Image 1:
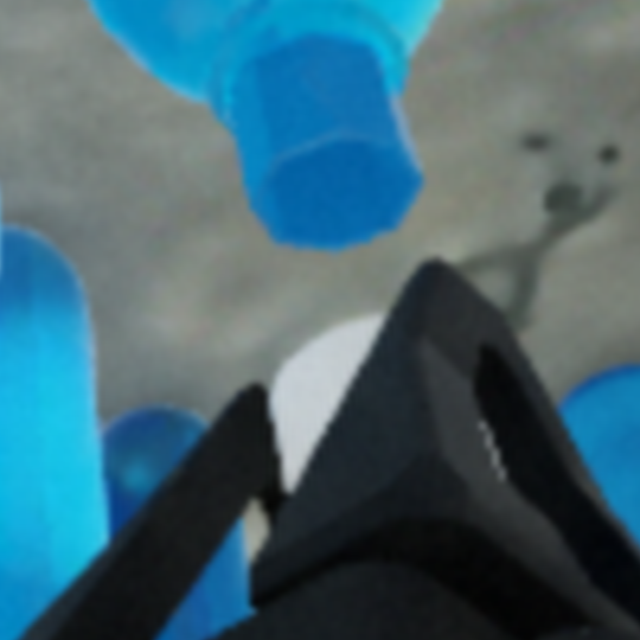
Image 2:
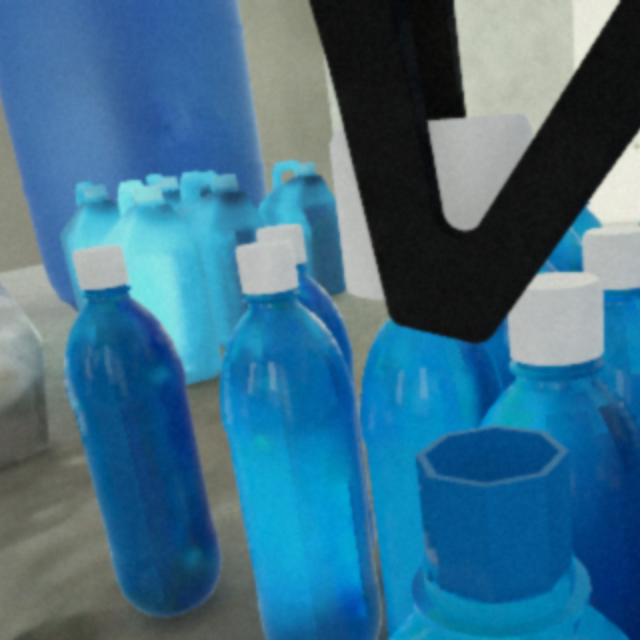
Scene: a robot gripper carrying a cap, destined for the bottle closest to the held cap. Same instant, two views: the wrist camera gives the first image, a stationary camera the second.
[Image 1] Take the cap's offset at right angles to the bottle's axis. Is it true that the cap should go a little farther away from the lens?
No

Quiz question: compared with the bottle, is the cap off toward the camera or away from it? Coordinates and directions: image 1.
Away from it

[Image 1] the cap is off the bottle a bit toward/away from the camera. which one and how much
away, 8.3 mm
